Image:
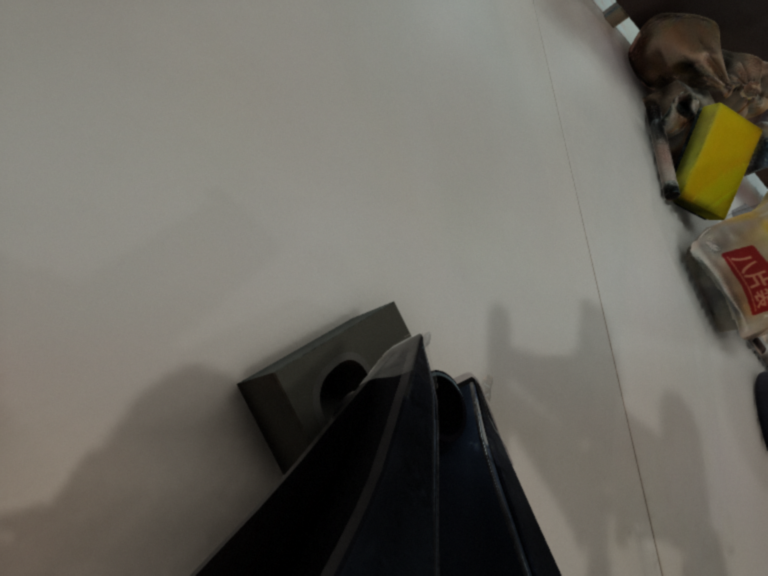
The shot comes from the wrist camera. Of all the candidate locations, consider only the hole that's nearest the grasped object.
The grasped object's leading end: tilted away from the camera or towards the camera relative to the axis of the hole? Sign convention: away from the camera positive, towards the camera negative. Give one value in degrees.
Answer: -3.9
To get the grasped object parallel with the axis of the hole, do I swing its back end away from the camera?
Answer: No
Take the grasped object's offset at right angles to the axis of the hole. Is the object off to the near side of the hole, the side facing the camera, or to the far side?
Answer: near
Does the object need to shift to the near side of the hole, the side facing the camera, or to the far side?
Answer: far
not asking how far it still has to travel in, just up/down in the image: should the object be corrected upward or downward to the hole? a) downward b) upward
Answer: b
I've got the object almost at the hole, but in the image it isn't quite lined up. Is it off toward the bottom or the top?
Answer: bottom
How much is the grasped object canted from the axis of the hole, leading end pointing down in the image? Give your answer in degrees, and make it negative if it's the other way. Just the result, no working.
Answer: +5.7
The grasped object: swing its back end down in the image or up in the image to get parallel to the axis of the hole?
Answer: Down
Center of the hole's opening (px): (349, 395)
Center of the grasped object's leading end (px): (354, 424)
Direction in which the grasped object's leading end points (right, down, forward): [-0.66, 0.37, 0.66]
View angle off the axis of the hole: 34.6°
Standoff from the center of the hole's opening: 7.1 mm
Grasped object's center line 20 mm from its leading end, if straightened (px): (406, 420)
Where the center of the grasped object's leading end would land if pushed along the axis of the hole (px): (339, 426)
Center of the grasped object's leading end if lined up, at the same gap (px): (364, 392)
